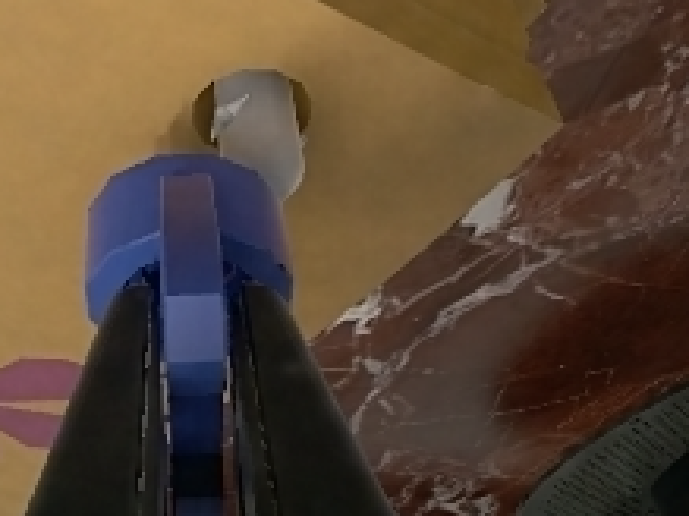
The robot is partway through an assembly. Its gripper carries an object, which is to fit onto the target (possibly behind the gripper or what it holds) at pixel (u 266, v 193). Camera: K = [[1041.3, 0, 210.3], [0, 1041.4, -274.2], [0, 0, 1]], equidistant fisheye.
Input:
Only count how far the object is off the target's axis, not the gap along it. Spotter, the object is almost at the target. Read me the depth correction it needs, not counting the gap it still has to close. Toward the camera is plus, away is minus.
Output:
+2 mm

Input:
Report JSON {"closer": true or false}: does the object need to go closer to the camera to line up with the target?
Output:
{"closer": true}

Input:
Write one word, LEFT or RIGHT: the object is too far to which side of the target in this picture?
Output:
LEFT

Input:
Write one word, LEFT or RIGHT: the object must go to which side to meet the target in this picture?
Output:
RIGHT

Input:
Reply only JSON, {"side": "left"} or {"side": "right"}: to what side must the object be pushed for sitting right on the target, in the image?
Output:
{"side": "right"}

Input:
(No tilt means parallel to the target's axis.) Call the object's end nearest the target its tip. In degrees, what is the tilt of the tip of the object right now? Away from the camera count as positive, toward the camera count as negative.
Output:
+5.4°

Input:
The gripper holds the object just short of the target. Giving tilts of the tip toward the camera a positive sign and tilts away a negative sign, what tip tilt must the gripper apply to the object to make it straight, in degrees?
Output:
+5.4°

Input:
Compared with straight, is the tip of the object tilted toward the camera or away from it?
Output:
The tip is tilted 5.4° away from the camera.
